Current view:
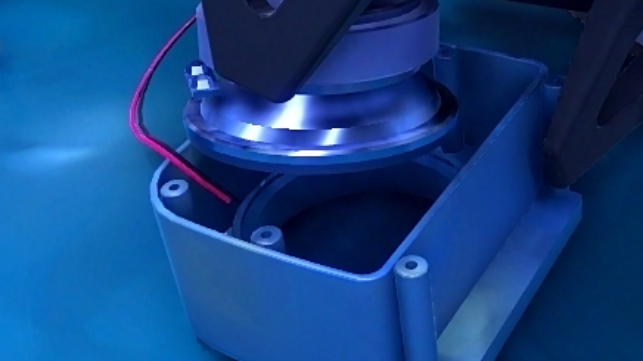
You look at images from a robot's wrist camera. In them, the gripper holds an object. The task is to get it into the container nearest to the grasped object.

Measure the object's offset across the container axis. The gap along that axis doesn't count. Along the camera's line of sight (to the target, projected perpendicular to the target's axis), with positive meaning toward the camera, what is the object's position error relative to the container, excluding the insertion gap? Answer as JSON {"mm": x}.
{"mm": 8.3}
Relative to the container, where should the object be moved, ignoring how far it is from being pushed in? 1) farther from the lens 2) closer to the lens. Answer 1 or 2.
1
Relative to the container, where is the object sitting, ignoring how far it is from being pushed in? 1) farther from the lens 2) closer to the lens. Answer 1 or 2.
2
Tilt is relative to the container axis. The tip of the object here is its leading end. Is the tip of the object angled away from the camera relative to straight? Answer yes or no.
no
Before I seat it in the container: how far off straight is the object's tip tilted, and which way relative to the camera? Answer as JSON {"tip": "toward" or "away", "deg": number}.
{"tip": "toward", "deg": 12}
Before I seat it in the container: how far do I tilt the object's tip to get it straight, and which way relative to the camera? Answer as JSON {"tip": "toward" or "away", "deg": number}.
{"tip": "away", "deg": 12}
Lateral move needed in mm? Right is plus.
4.8 mm
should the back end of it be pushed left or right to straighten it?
left
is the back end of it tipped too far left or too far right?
right
